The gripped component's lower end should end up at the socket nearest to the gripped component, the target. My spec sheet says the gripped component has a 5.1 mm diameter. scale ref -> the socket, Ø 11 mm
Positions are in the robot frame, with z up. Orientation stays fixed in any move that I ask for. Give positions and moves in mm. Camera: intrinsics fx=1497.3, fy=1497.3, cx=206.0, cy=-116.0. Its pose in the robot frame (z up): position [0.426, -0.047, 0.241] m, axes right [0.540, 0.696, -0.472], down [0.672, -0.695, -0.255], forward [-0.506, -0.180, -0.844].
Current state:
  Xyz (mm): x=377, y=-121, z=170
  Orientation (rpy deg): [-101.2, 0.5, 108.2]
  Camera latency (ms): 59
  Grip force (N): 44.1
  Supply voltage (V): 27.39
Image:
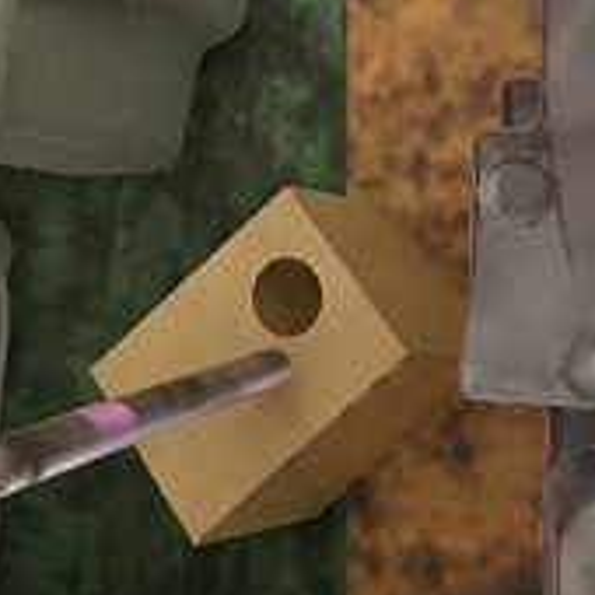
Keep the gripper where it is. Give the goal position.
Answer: x=377, y=-121, z=170
